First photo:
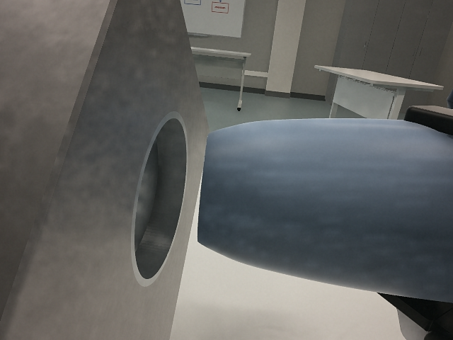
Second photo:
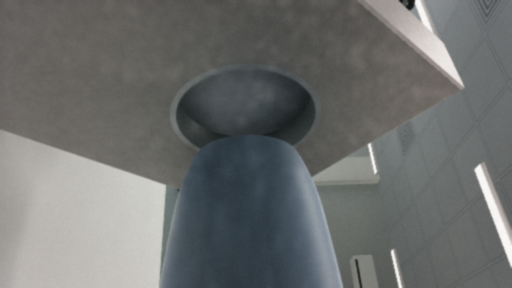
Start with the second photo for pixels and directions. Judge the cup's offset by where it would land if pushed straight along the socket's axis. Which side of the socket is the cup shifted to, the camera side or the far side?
The far side, 14 mm.
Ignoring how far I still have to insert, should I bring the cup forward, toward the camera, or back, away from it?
I should bring it forward.
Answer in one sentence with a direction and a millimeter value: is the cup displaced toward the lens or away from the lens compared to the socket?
It is displaced 14 mm away from the lens.
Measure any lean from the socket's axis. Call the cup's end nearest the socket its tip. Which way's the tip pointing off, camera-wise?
Toward the camera.
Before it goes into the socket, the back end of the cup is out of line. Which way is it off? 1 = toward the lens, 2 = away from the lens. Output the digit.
2
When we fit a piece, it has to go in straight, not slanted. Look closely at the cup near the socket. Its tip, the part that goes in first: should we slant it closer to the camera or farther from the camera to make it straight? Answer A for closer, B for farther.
B
